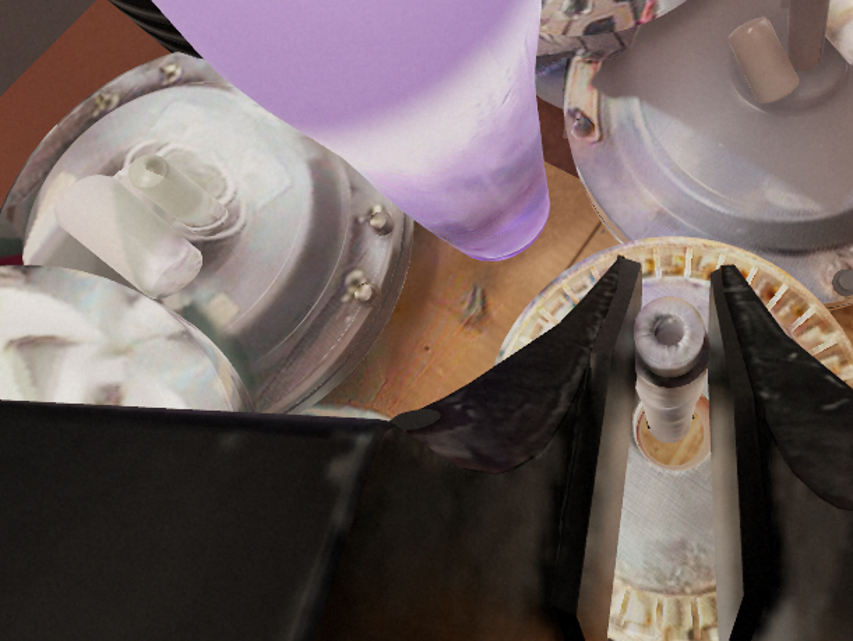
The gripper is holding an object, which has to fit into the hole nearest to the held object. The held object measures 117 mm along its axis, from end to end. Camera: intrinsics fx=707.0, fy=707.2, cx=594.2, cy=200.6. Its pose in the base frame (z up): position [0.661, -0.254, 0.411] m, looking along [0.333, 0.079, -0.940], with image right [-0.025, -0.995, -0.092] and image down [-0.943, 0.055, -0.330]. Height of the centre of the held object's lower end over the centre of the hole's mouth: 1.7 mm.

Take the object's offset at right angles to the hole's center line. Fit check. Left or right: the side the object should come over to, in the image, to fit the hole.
Right
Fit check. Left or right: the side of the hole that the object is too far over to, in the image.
Left
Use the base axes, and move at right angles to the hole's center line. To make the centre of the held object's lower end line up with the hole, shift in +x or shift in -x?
-x
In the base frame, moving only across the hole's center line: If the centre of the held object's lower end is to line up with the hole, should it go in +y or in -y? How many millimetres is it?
-y, 1.8 mm
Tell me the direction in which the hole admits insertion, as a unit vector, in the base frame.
[0.00, 0.00, -1.00]
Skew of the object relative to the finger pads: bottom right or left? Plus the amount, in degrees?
right, 1°
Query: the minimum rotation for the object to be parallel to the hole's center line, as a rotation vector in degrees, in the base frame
[0, -5, 0]
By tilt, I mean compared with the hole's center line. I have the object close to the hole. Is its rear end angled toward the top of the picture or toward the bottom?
Top
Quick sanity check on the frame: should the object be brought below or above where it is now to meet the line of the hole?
Below
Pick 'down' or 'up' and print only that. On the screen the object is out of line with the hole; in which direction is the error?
up
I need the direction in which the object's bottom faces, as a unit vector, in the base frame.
[-0.09, 0.00, -1.00]
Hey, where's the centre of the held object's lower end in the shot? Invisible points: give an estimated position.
(669, 420)
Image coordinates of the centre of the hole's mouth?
(675, 426)
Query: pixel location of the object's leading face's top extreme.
(668, 397)
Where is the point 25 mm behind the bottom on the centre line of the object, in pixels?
(669, 409)
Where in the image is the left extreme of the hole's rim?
(632, 426)
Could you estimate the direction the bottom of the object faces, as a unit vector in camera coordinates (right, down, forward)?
[0.10, 0.41, 0.91]
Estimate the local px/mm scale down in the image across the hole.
3.3
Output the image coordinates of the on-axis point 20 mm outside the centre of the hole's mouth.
(676, 424)
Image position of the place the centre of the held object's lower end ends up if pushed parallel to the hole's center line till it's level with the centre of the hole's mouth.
(668, 420)
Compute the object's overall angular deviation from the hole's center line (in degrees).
5°
